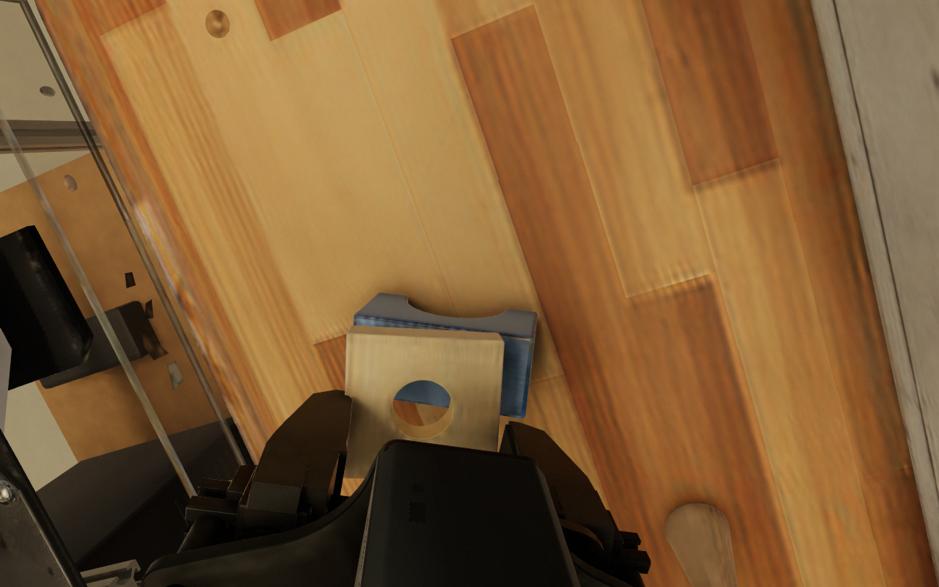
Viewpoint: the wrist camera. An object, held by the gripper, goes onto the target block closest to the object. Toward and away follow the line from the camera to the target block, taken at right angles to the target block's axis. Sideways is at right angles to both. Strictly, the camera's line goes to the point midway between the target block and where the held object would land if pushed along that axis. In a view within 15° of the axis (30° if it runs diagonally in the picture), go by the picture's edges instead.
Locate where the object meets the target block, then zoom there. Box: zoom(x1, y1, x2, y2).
zoom(240, 210, 600, 570)
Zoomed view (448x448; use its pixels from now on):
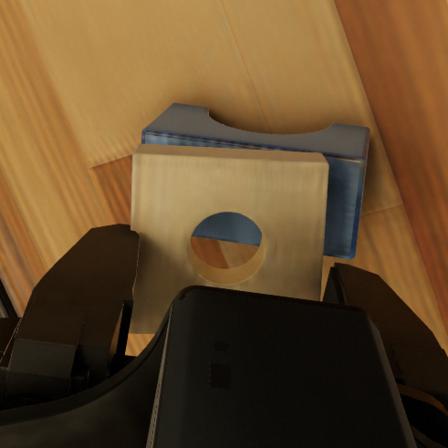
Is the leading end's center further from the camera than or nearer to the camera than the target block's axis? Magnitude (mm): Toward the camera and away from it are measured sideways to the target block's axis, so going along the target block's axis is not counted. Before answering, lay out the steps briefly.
Leading end at [227, 232], target block at [247, 195]
Gap along the axis ≈ 22.8 mm
Pushed straight on, it lands at [246, 196]
Its miss has a component of 1.5 px further from the camera
Scale that way ≈ 3.4 px/mm
Offset = 1.5 / 3.4 = 0.4 mm
=> further, 0.4 mm
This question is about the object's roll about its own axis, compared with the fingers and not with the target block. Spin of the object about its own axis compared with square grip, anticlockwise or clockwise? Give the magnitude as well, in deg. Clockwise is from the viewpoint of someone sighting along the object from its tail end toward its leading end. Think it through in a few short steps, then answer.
Across its leading end, its midline runs from [134, 230] to [317, 235]
Square in the fingers, that would run from [135, 218] to [316, 246]
So it's rolled about 7° anticlockwise
=> anticlockwise, 7 degrees
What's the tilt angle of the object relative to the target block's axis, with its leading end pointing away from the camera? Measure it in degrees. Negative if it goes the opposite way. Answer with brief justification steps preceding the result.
Leading end at [227, 232]
10 mm back along its center line: [228, 247]
If it were straight, that would be at [217, 251]
The difference has a component of 8.1 px nearer to the camera
At about 3.93 px/mm, that's 8.1 / 3.93 = 2.1 mm
Its tail end leans asin(2.1 / 10) = 12° that way, so its leading end points further from the camera
=> 12
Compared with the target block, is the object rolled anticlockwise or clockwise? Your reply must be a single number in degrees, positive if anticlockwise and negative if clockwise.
1
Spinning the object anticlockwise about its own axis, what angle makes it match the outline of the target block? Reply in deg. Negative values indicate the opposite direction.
-1
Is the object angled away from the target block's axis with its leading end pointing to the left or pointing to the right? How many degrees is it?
left, 10 degrees
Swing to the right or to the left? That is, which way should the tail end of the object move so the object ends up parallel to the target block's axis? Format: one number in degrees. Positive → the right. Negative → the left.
-10
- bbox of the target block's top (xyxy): [136, 128, 367, 262]
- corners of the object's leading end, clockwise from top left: [136, 142], [324, 150], [312, 317], [131, 314]
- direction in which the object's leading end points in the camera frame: [-0.10, -0.16, 0.98]
